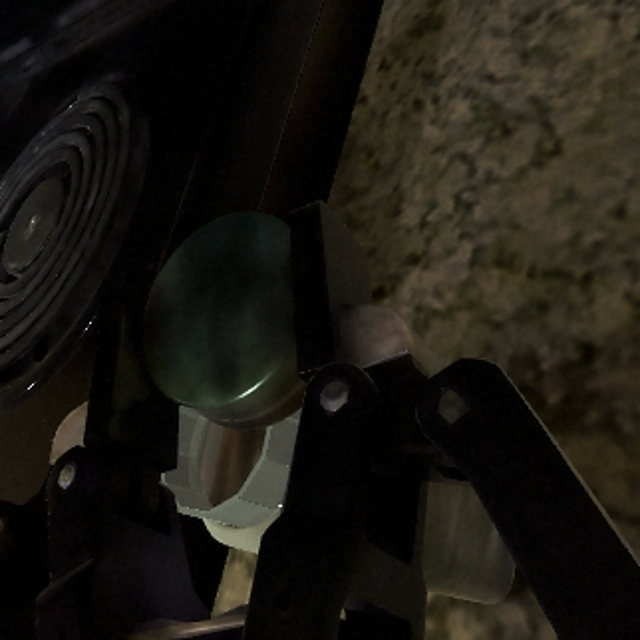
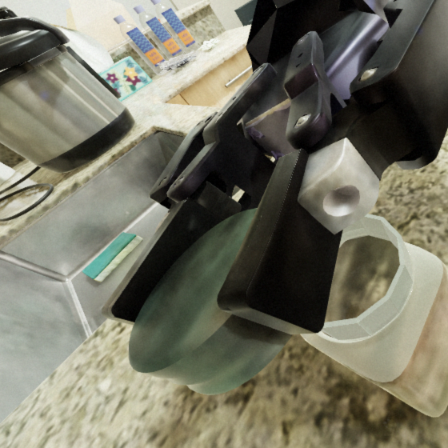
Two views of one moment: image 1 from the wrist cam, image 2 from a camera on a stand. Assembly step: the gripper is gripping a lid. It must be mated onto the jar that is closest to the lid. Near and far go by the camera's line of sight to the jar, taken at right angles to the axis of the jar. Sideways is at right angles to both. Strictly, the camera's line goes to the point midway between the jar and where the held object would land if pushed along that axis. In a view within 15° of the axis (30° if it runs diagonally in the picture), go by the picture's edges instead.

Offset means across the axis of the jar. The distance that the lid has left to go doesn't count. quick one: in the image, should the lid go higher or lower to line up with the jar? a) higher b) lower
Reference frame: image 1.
b
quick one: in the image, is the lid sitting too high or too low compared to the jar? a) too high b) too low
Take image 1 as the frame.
a
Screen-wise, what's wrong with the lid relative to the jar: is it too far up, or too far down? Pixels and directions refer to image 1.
It's too far up on the screen.
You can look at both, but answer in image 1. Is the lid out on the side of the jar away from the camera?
No
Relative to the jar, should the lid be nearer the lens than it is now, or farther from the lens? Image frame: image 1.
Farther
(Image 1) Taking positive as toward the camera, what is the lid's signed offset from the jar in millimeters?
+9.0 mm
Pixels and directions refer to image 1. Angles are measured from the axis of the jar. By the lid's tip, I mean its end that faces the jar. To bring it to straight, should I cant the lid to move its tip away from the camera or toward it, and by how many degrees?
Tip toward the camera, 11.5°
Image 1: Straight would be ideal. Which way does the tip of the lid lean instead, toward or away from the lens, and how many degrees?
Away from the lens, 11.5°
